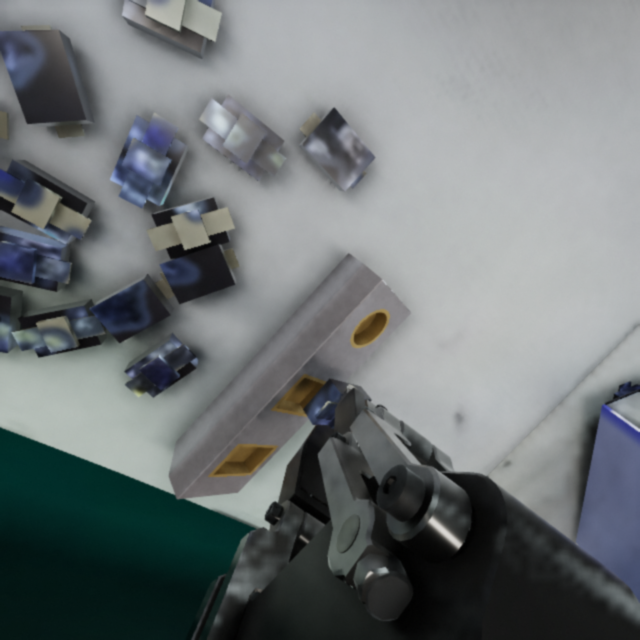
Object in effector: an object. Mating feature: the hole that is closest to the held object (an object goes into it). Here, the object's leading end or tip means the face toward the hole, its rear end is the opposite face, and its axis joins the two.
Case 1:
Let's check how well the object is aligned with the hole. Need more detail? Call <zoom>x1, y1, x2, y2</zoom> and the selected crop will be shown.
<zoom>260, 280, 420, 440</zoom>
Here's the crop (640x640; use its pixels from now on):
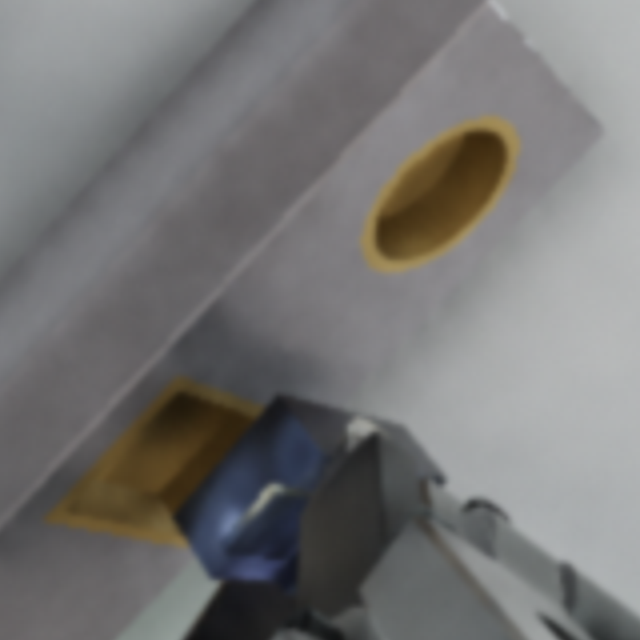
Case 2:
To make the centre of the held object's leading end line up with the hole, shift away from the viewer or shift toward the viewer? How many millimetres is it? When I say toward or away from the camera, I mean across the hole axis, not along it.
Away, 5.5 mm
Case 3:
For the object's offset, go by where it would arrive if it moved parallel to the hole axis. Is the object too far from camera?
No
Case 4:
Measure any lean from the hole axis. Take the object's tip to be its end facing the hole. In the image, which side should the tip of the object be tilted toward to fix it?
Left
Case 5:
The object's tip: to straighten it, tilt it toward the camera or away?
Toward, by 3.4°.
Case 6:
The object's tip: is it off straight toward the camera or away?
Away, by 3.4°.
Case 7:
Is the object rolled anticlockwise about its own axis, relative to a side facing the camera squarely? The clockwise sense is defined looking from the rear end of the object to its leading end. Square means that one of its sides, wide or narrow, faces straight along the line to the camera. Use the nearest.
Yes
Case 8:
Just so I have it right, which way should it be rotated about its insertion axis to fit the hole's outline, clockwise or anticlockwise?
Clockwise
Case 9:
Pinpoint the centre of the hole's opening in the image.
(183, 468)
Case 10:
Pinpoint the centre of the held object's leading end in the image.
(293, 469)
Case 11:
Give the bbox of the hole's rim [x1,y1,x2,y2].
[64, 390, 289, 536]
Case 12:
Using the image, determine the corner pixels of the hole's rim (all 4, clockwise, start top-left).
(178, 390), (289, 429), (186, 536), (64, 512)
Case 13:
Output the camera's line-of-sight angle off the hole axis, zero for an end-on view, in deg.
63.0 degrees
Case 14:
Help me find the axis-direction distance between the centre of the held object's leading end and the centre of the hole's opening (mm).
11.6 mm
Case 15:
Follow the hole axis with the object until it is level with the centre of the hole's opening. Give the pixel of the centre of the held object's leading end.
(238, 398)
